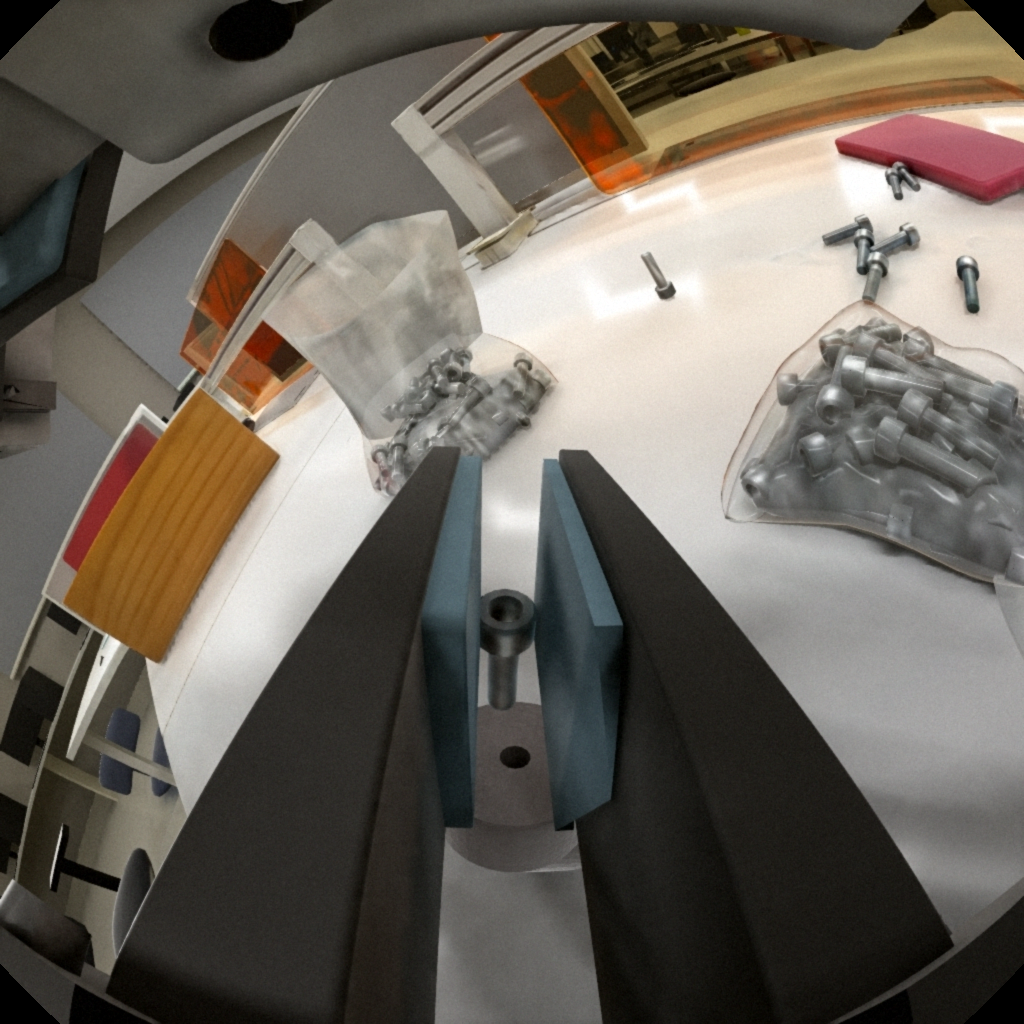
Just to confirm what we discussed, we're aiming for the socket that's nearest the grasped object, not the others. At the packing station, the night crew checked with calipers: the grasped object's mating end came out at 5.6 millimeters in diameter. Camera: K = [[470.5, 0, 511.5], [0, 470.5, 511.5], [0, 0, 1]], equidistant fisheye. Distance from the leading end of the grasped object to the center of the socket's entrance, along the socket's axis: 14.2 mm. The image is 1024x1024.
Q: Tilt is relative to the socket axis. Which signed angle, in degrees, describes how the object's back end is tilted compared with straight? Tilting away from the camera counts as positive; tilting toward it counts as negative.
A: -15°
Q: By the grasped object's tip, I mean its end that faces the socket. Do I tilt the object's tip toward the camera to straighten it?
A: Yes.
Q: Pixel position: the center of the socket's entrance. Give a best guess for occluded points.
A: [515, 757]
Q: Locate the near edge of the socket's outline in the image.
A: [514, 768]
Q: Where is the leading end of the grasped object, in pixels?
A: [501, 699]
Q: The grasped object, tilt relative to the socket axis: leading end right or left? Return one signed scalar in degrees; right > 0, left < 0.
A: -1
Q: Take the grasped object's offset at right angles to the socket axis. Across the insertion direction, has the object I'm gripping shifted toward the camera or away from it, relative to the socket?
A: It has shifted away from the camera.
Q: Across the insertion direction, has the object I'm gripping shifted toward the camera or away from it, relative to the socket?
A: It has shifted away from the camera.
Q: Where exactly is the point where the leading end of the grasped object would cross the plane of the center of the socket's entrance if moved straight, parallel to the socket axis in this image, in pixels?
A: [500, 747]
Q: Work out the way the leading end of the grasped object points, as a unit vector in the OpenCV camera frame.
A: [-0.04, 0.82, 0.58]
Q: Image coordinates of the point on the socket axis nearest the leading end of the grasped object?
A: [517, 709]
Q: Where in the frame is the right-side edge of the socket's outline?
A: [530, 757]
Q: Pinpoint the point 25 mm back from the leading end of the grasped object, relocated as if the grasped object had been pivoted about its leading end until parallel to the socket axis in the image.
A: [503, 587]
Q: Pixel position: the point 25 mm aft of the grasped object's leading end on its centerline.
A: [505, 613]
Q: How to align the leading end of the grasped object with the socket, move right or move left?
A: right
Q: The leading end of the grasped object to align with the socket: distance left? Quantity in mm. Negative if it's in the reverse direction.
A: -3.0
